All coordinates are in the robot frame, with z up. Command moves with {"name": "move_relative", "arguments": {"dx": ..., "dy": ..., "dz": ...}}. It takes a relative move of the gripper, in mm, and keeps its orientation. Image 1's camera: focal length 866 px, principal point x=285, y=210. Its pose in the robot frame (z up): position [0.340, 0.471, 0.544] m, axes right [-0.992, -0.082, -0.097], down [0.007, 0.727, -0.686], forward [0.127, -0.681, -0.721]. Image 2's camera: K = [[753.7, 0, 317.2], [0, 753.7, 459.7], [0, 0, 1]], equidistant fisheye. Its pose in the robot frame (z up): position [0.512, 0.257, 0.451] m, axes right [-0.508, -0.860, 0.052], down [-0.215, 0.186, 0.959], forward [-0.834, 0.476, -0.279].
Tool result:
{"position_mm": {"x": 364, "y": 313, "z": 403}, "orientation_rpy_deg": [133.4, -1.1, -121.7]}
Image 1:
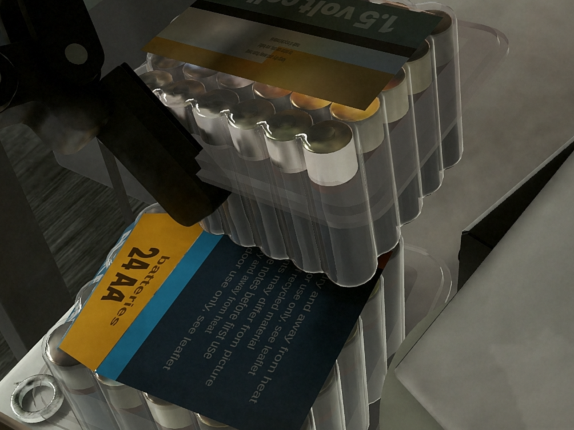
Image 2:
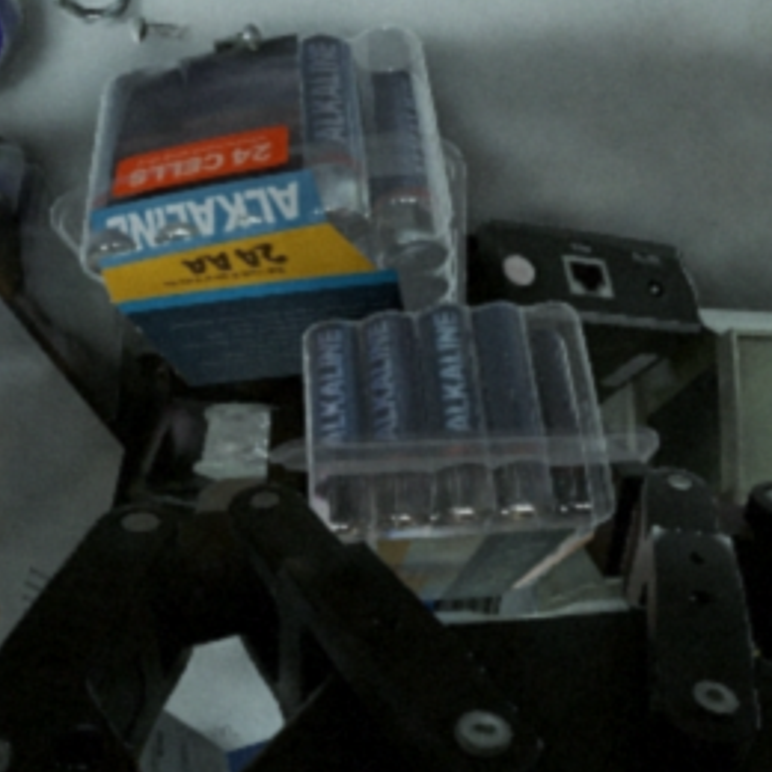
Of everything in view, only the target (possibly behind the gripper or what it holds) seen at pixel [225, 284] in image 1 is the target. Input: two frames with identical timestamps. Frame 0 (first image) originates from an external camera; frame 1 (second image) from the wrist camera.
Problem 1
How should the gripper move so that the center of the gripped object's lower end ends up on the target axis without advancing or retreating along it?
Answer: {"name": "move_relative", "arguments": {"dx": 21, "dy": 23, "dz": 0}}

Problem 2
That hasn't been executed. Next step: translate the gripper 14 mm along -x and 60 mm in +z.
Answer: {"name": "move_relative", "arguments": {"dx": -14, "dy": 0, "dz": 60}}
